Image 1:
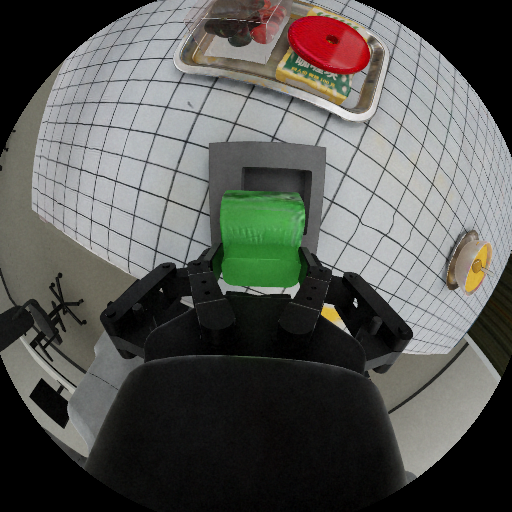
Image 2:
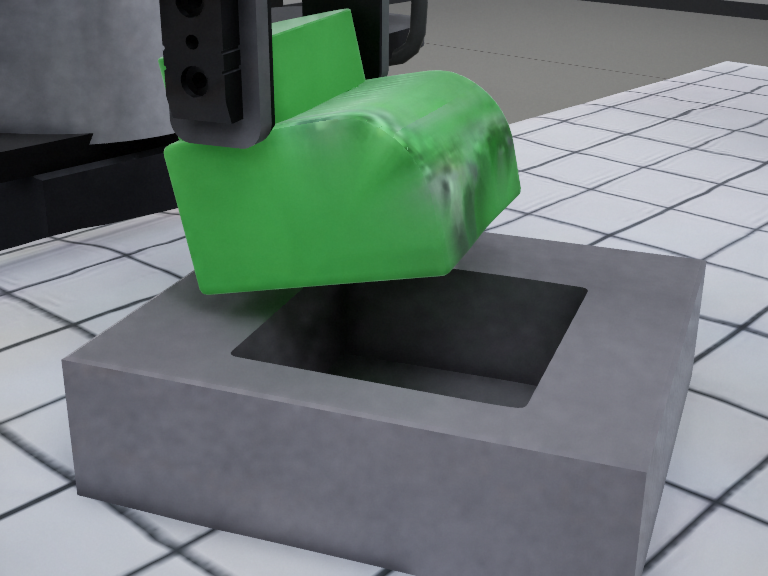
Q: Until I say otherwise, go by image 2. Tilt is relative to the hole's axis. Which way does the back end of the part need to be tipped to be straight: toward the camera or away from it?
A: The back end needs to be tipped toward the camera.

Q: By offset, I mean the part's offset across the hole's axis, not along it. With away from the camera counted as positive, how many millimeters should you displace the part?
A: -19.5 mm

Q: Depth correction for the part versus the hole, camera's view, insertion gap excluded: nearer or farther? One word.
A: nearer

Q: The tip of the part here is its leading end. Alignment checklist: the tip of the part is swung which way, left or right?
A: right

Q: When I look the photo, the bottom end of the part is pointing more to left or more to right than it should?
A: right

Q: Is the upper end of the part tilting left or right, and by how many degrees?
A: Left, 12 degrees

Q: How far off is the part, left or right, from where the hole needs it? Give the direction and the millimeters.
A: 12.4 mm left
